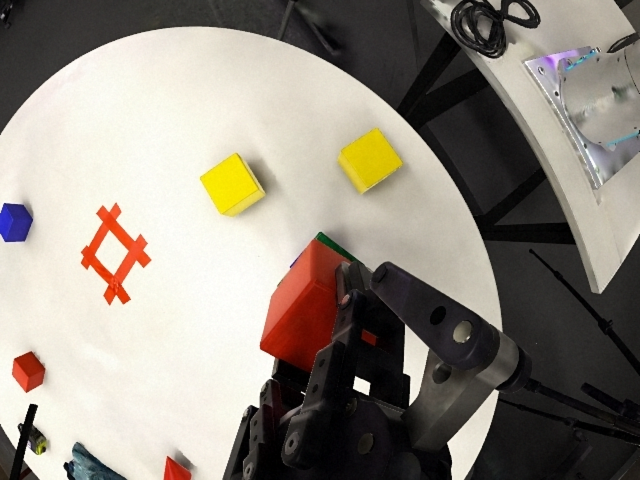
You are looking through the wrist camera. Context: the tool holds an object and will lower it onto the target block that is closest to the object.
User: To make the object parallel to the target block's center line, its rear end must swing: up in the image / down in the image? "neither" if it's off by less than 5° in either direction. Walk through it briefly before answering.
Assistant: Leading end at (324, 288)
50 mm back along its center line: (325, 341)
If it were straight, that would be at (326, 308)
The difference has a component of 34.9 px down in the image
At about 2.01 px/mm, that's 34.9 / 2.01 = 17.4 mm
Its rear end leans asin(17.4 / 50) = 20° that way, so its leading end points up in the image
So: Up
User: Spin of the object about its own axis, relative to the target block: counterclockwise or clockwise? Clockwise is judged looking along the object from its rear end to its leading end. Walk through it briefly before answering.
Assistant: Across its leading end, its midline runs from (290, 268) to (355, 306)
Matched to the target block, that would run from (292, 265) to (352, 309)
So it's rolled about 6° counterclockwise
So: Counterclockwise
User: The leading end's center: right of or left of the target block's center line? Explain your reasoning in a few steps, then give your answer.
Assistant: Leading end at (324, 288), target block at (326, 283)
Gap along the axis ≈ 18.7 mm
Pushed straight on, it lands at (323, 283)
Its miss has a component of 2.9 px left
Scale that way ≈ 1.46 px/mm
Offset = 2.9 / 1.46 = 2.0 mm
So: Left
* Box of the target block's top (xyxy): [275, 232, 376, 331]
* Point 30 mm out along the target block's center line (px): (327, 292)
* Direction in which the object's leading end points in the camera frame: [-0.01, -0.37, 0.93]
